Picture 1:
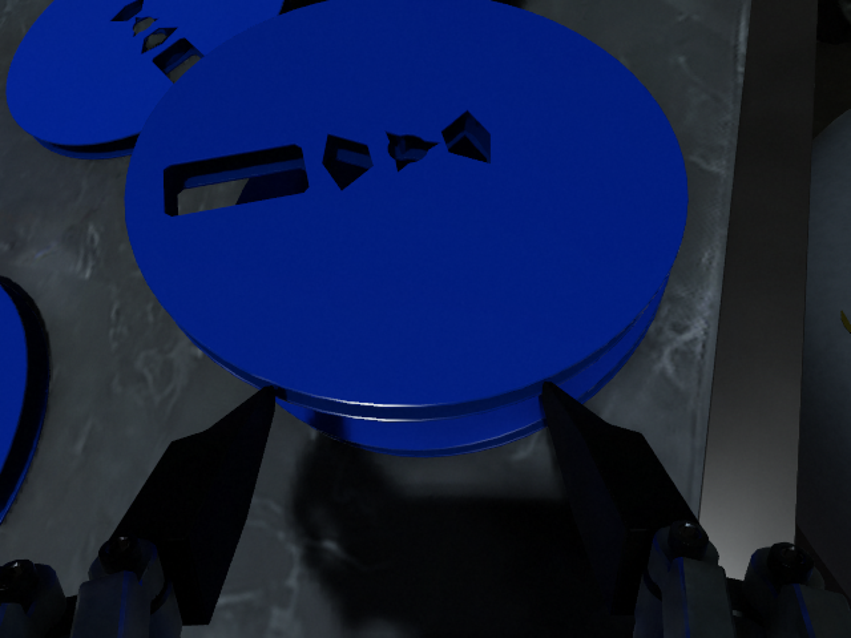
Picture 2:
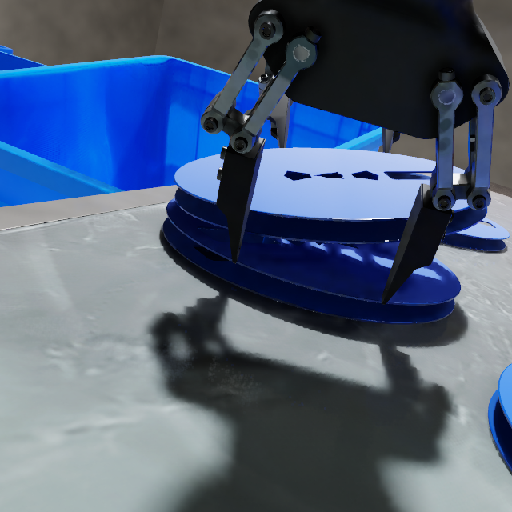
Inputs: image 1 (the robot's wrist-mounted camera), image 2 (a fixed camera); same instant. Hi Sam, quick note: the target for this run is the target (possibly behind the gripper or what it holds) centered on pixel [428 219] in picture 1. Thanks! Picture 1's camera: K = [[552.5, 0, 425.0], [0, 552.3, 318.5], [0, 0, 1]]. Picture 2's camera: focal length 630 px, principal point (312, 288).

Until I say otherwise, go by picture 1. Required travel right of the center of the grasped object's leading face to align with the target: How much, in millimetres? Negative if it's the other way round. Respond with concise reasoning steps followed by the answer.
Lower end at (408, 174), target at (428, 219)
Gap along the axis ≈ 27.7 mm
Pushed straight on, it lands at (426, 220)
Its miss has a component of 2.3 px left
Scale that way ≈ 2.59 px/mm
Offset = 2.3 / 2.59 = 0.9 mm
So: +0.9
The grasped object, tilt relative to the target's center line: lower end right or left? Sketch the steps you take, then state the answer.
Lower end at (408, 174)
10 mm back along its center line: (408, 151)
If it were straight, that would be at (401, 154)
The difference has a component of 7.2 px right
At about 3.06 px/mm, that's 7.2 / 3.06 = 2.4 mm
Its top leans asin(2.4 / 10) = 14° that way, so its lower end points left
So: left
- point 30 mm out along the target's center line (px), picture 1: (409, 168)
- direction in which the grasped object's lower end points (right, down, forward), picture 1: [0.00, 0.50, 0.87]
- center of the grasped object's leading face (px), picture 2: (330, 195)
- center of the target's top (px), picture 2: (316, 239)
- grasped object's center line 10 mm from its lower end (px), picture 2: (331, 178)
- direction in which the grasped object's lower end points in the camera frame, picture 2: [-0.04, 0.92, 0.38]
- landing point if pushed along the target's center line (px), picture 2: (317, 239)
